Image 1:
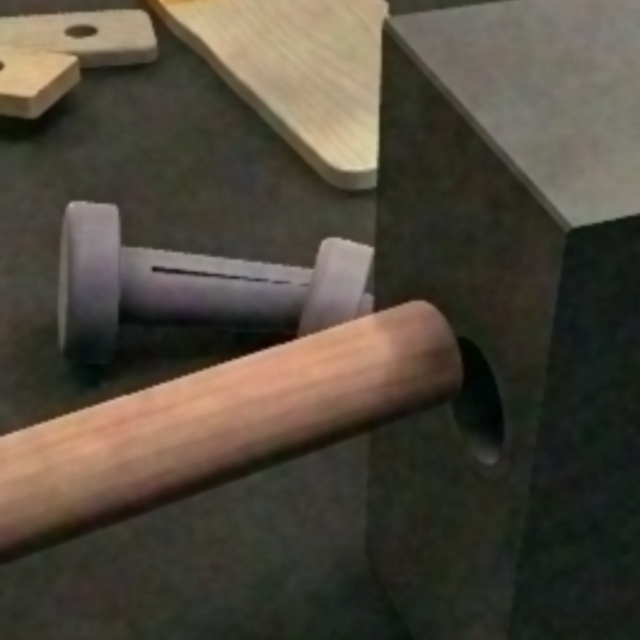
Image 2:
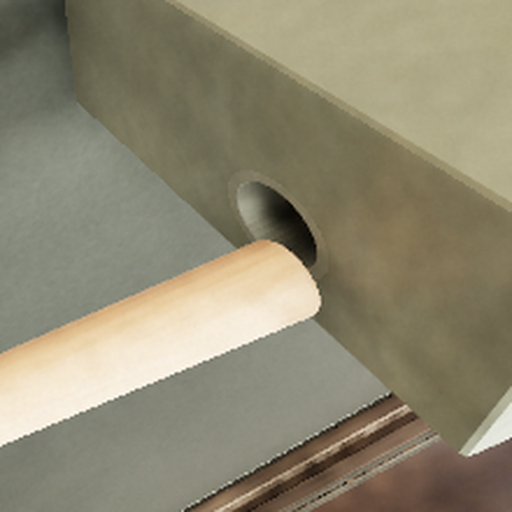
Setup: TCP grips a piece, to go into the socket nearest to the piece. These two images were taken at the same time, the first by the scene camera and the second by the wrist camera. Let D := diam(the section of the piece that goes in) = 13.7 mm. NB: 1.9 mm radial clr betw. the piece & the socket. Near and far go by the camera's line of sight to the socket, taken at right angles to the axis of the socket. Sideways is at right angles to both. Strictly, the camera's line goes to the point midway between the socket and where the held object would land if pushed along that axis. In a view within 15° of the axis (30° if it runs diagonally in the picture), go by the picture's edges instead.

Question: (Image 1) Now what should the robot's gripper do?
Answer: Swing the piece's tail end 5° up in the image, pivoting on its leading end. Move the piece 7.6 mm down in the image and 5.8 mm away from the camera. Then slide it straight in.
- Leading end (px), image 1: [442, 348]
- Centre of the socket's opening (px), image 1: [474, 400]
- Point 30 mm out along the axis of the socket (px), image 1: [262, 455]
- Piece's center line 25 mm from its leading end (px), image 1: [263, 410]
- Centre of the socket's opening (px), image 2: [274, 224]
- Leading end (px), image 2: [293, 273]
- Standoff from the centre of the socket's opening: 5.0 mm
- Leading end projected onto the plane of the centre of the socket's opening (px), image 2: [321, 260]
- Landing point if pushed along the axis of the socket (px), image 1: [476, 340]
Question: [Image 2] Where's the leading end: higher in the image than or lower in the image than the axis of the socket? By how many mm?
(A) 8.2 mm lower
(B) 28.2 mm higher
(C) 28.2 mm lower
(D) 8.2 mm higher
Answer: A
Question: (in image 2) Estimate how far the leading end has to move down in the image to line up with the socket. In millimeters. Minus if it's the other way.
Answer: -8.2
